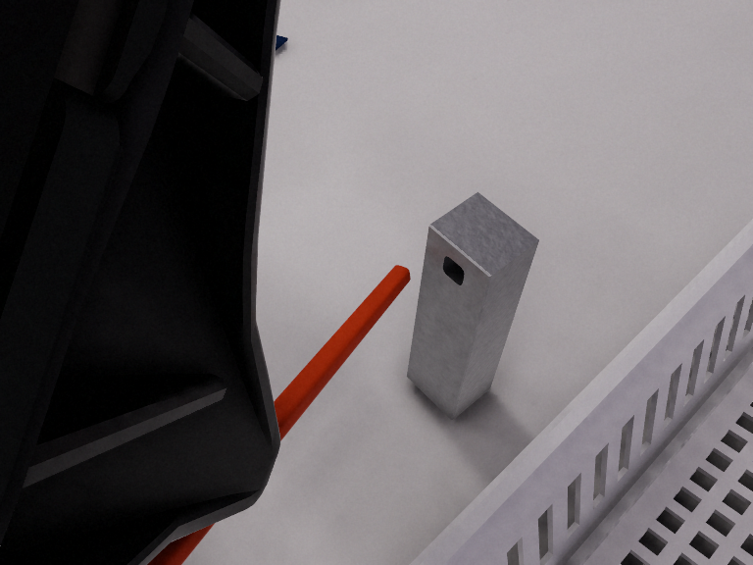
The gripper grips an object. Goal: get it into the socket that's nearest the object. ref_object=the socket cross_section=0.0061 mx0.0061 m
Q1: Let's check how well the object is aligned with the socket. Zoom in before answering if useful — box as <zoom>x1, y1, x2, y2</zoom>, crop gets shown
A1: <zoom>300, 170, 510, 380</zoom>
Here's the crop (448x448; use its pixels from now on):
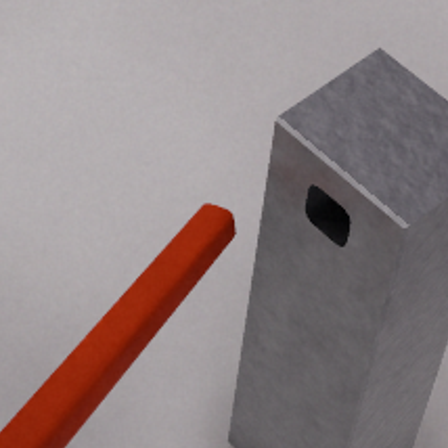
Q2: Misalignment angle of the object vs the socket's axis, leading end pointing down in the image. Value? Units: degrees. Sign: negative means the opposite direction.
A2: -12
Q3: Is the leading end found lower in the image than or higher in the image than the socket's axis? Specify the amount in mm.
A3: 6.2 mm higher
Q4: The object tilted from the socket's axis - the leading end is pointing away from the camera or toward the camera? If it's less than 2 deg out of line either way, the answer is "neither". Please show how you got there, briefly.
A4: If it were straight, the object would be seen about 63° from end-on
It's seen about 54° from end-on
Its rear end leans 63 - 54 = 9° toward the camera, so its leading end points away from the camera
Answer: away
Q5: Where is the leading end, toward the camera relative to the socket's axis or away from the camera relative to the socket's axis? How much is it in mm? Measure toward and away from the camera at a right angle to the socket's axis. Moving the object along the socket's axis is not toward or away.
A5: 7.6 mm away
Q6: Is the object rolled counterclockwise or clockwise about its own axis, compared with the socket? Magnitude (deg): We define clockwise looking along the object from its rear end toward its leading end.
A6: 13 deg counterclockwise
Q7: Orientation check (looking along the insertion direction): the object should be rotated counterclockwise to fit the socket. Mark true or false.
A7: False
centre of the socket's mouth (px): (327, 216)
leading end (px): (221, 217)
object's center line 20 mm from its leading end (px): (115, 343)
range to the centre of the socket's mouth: 16.9 cm
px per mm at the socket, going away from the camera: 5.0
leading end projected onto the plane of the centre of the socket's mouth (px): (263, 188)
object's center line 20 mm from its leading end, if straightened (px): (74, 319)
